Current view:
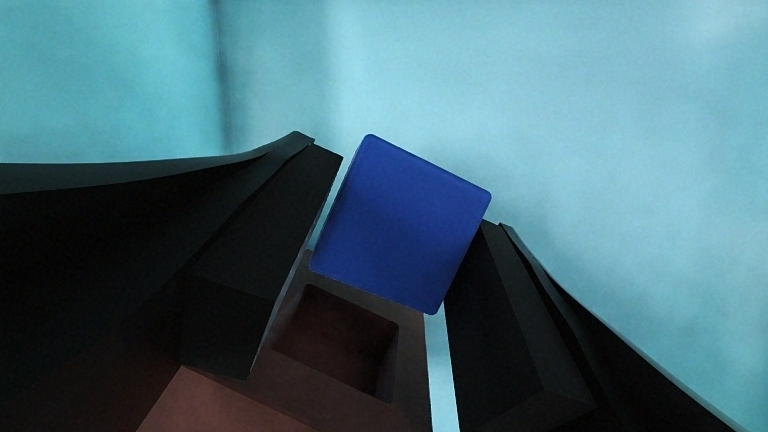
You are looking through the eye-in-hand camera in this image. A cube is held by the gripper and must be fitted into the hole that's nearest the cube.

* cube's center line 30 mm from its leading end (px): [410, 178]
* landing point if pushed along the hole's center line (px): [341, 331]
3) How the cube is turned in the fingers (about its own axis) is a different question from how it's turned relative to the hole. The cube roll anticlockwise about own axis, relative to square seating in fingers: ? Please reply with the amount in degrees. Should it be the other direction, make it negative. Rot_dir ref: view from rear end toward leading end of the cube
0.3
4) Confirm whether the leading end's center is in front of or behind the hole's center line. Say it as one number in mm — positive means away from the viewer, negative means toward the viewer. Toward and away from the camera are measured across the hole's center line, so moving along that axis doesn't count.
0.0
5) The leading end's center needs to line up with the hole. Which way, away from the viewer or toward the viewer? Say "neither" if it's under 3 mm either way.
neither
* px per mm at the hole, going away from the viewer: 2.0
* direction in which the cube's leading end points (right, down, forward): [-0.41, 0.91, 0.07]
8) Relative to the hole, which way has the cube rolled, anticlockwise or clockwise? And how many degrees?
anticlockwise, 12.8 degrees
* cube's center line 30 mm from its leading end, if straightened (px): [409, 177]
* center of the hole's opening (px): [341, 330]
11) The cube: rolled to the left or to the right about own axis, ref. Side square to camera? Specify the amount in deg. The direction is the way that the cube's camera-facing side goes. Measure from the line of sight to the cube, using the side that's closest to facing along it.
right, 12.8 degrees
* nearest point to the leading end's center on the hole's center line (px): [367, 272]
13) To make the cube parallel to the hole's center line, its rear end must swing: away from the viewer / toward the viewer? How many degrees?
toward, 6.2 degrees
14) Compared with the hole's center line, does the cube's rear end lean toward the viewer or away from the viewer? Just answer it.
away
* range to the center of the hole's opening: 9.5 cm
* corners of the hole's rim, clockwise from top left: [308, 282], [399, 324], [392, 406], [252, 340]
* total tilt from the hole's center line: 6.2 degrees
